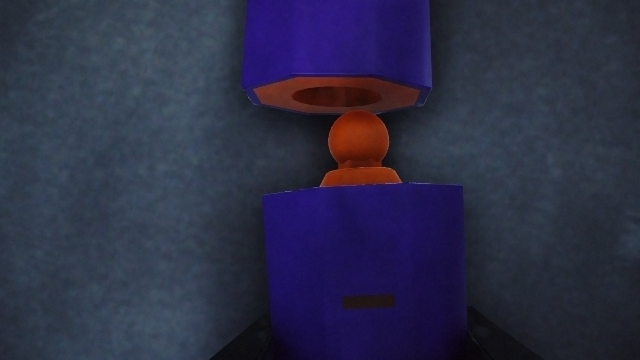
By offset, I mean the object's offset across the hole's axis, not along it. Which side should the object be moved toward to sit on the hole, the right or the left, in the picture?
left
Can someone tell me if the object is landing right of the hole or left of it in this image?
It's landing right of it.
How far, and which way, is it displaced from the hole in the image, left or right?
4 mm right
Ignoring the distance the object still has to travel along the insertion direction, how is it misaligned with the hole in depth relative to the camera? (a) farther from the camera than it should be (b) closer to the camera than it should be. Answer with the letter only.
b
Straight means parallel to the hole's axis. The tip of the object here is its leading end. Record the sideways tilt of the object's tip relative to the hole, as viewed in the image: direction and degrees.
Left, 4°
